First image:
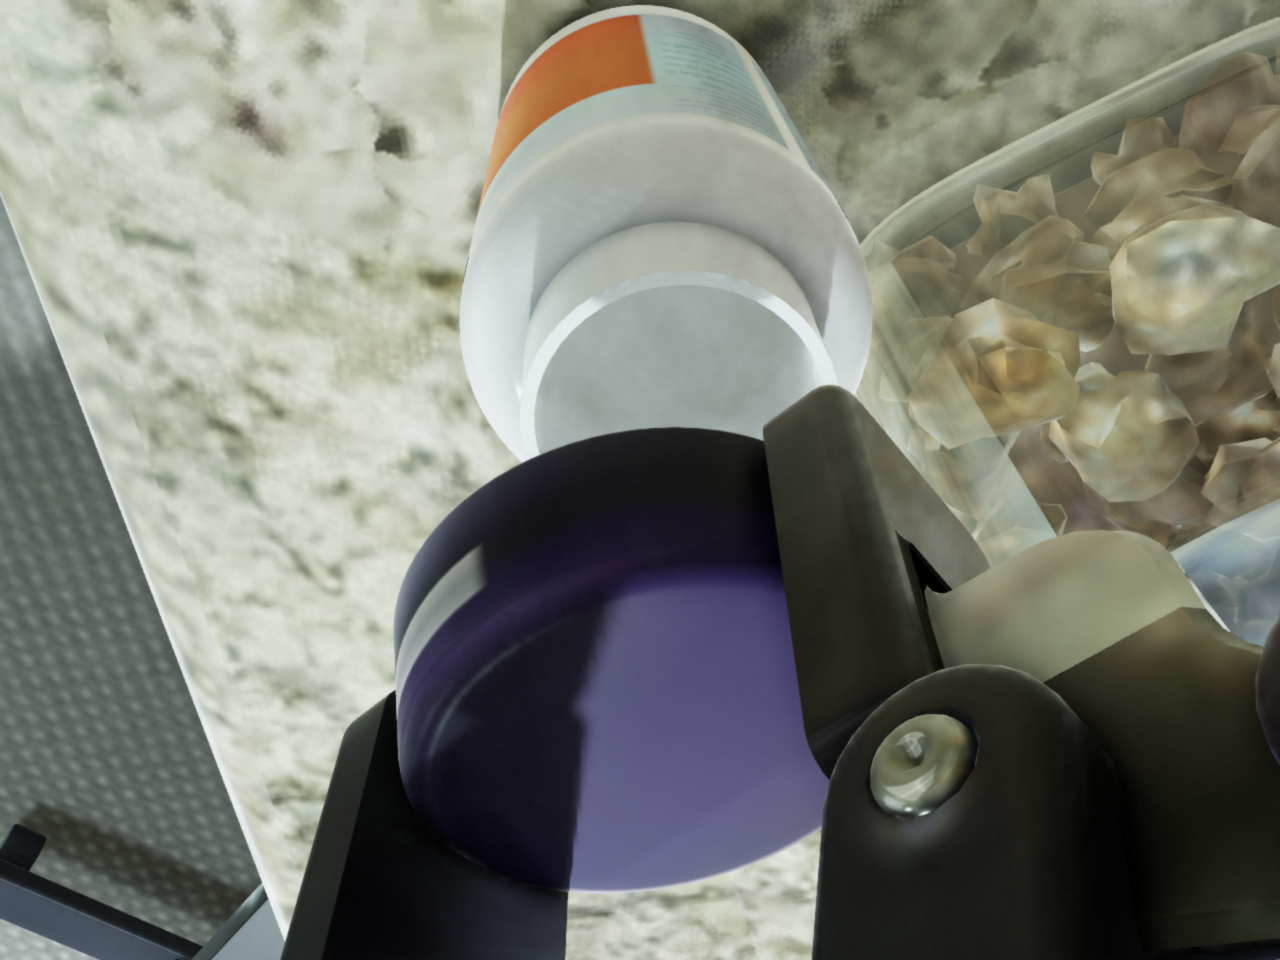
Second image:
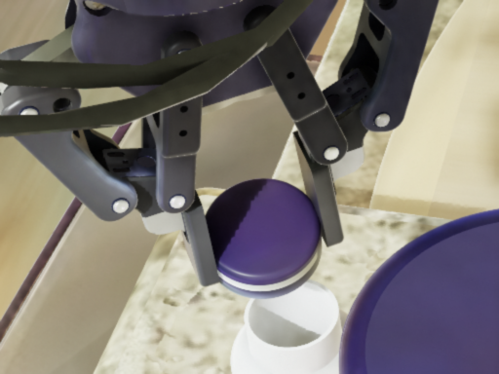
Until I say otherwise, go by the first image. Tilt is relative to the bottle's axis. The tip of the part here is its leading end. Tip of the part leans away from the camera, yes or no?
No
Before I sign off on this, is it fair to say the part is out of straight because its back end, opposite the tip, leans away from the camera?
Yes
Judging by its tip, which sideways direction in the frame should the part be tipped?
Right
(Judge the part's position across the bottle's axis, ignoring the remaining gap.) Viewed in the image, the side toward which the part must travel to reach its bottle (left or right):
Right
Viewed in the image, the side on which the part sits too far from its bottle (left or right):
Left
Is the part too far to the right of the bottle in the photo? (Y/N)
N
